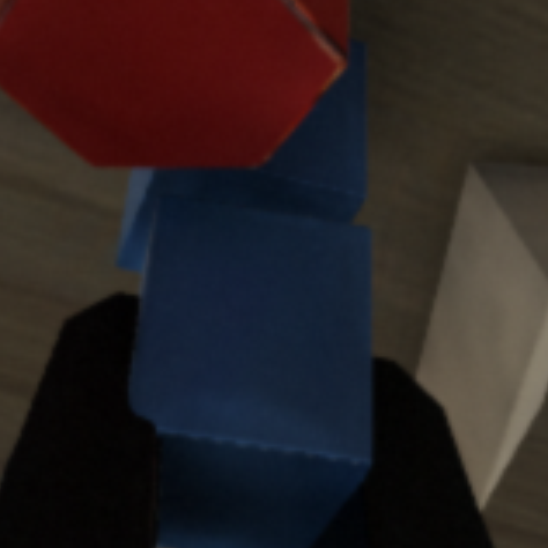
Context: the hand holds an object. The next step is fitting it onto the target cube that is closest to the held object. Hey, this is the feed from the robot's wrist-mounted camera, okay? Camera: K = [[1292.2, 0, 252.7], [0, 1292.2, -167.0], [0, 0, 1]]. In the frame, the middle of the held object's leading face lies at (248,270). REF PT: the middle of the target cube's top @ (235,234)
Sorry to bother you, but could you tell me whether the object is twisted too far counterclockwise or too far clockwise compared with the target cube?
Counterclockwise
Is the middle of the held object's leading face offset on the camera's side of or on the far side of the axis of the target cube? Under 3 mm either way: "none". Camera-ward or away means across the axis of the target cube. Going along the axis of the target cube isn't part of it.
Camera's side
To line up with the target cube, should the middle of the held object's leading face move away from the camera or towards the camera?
Away
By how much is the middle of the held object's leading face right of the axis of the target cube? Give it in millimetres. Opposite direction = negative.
2.1
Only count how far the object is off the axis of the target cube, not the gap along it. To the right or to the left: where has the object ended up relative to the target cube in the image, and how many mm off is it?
To the right, 2.1 mm
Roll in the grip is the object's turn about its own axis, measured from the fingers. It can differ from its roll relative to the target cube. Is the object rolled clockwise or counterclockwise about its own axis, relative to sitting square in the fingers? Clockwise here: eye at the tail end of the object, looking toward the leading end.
Counterclockwise
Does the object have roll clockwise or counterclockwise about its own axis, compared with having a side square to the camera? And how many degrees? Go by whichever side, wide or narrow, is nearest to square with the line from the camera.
6.7 degrees clockwise
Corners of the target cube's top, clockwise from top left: (161,148), (368,197), (301,310), (113,268)
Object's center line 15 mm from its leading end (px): (238,379)
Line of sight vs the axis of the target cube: 55.9 degrees
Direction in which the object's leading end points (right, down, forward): [0.07, -0.62, 0.78]
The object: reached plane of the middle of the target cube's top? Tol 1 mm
No
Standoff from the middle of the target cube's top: 11.4 mm
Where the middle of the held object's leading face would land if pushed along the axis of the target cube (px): (253,197)
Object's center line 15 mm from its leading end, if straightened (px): (239,379)
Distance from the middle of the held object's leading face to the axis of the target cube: 9.2 mm
